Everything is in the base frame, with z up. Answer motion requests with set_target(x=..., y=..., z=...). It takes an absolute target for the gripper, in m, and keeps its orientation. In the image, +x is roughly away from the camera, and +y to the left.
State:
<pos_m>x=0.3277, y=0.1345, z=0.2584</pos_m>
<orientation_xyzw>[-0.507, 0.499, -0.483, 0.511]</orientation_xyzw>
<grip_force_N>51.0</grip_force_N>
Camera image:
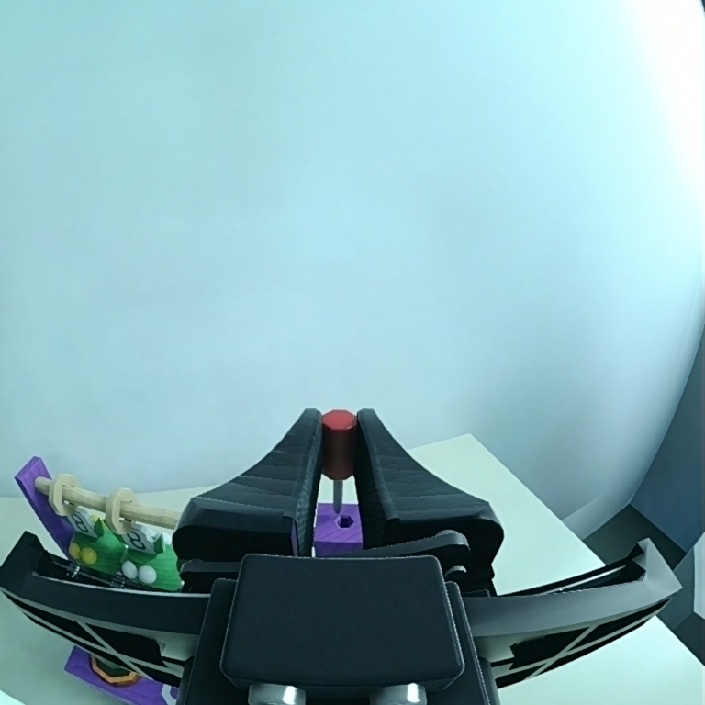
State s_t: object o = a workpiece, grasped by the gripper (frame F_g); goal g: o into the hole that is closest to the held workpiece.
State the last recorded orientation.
[-0.507, 0.499, -0.483, 0.511]
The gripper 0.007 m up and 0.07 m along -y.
set_target(x=0.3277, y=0.0645, z=0.2654)
